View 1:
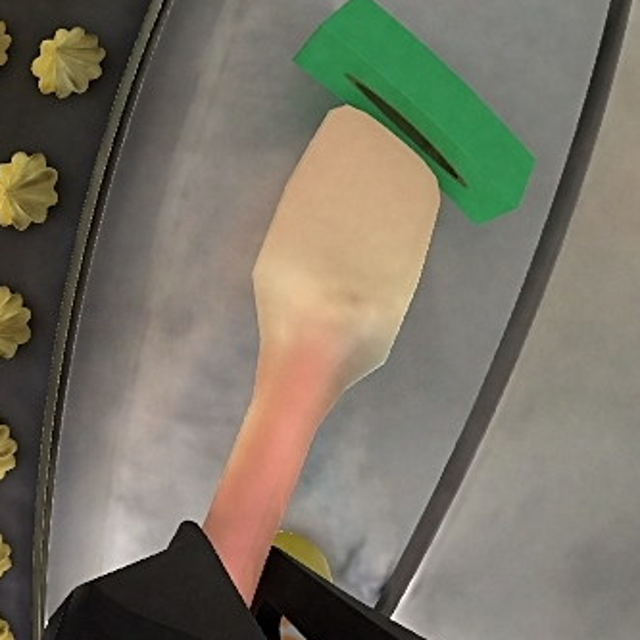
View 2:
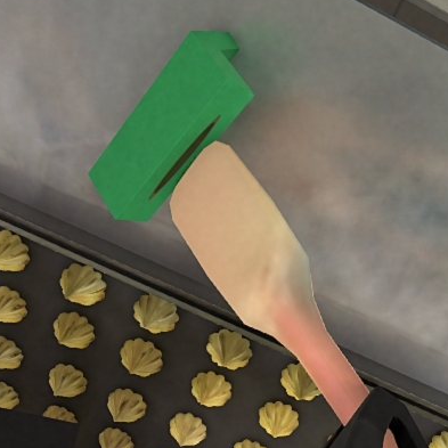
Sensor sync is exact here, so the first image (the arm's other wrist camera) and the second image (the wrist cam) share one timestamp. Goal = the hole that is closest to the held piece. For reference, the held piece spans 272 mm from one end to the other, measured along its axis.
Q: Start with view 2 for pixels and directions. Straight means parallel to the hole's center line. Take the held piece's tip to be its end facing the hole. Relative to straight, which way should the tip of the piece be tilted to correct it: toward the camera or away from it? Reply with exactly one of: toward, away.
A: toward
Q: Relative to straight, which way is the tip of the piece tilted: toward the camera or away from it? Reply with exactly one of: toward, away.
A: away
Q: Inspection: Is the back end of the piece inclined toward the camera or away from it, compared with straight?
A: The back end is inclined 9.6° toward the camera.
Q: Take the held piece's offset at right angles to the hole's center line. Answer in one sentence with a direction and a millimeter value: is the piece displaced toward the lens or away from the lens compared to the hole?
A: It is displaced 4.0 mm away from the lens.
